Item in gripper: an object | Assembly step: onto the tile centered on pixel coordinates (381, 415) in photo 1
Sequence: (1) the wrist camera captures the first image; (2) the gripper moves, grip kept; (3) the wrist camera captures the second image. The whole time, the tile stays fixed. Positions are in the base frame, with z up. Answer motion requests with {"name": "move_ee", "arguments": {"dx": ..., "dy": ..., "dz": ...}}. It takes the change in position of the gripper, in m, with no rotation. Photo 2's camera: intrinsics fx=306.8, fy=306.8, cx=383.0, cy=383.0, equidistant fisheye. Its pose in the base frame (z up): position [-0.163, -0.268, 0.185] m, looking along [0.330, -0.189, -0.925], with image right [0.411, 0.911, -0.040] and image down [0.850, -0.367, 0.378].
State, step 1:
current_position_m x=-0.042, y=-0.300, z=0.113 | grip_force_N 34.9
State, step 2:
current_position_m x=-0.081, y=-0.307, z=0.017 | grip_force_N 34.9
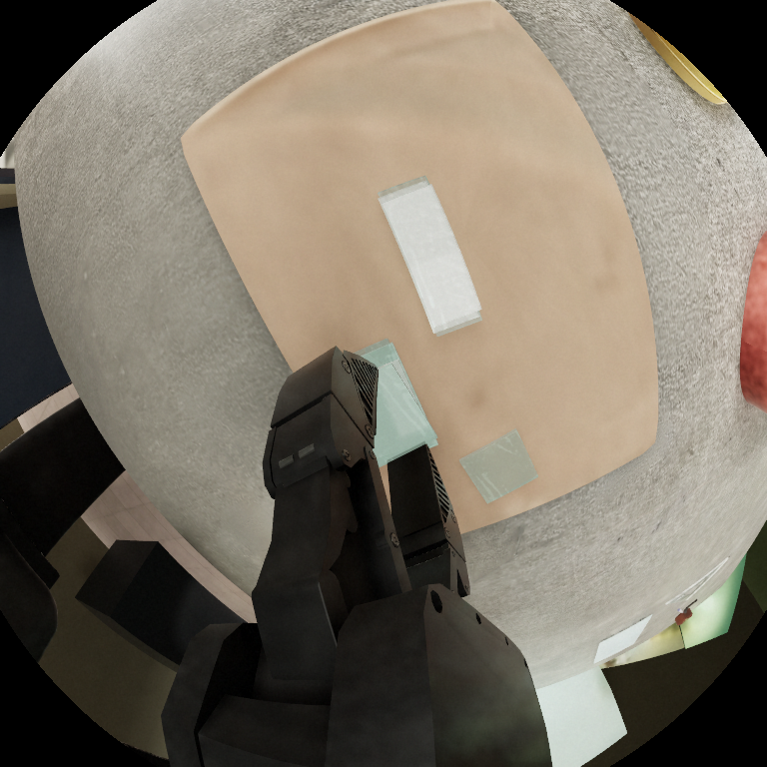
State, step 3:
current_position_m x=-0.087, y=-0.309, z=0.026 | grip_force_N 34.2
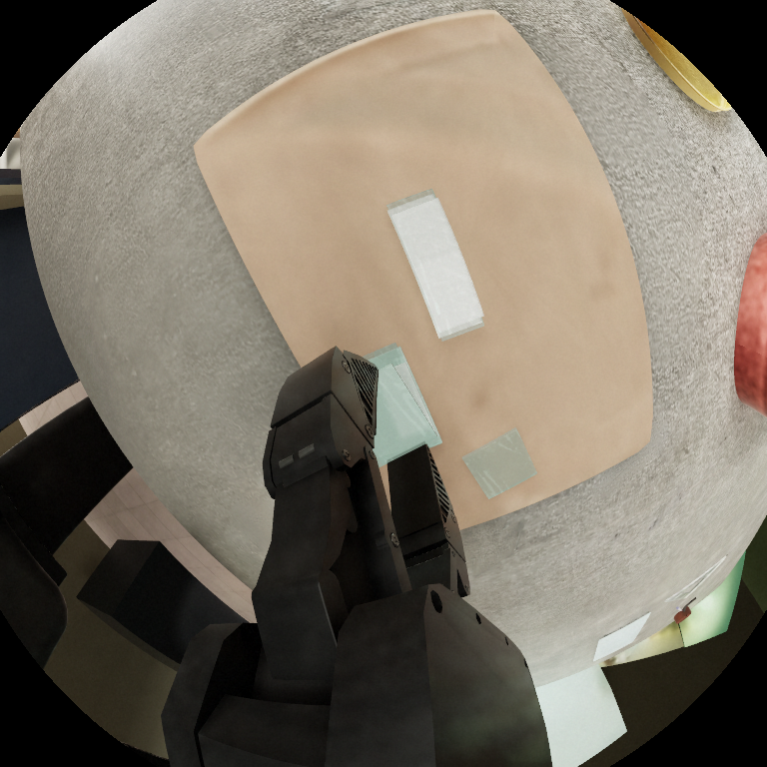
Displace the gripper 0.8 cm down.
{"name": "move_ee", "arguments": {"dx": 0.000, "dy": 0.000, "dz": -0.008}}
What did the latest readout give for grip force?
34.2 N
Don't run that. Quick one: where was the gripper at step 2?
x=-0.081, y=-0.307, z=0.017
